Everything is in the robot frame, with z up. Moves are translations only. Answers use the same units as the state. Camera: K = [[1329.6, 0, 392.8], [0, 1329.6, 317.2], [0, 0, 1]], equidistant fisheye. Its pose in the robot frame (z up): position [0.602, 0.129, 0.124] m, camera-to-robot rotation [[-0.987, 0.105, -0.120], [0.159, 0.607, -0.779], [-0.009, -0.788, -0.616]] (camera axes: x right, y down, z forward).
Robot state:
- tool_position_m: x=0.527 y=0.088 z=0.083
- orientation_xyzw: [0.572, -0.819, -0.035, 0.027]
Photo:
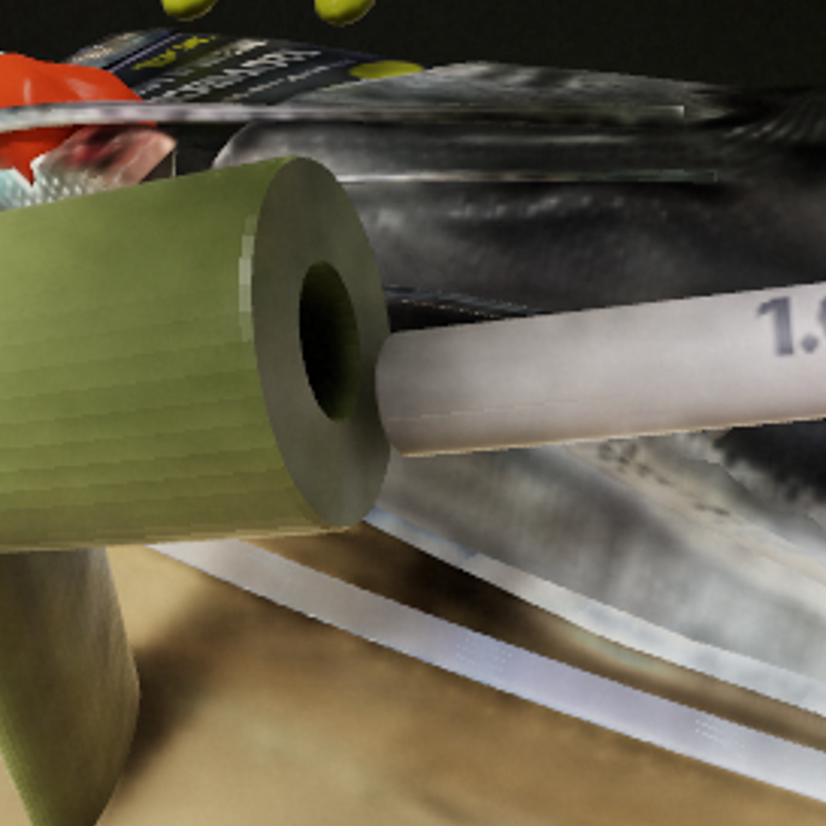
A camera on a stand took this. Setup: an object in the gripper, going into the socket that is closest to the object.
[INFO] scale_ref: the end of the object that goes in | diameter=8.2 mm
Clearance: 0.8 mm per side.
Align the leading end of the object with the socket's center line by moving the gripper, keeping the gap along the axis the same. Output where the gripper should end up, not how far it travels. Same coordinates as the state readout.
x=0.530 y=0.091 z=0.090
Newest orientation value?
[0.572, -0.819, -0.035, 0.027]
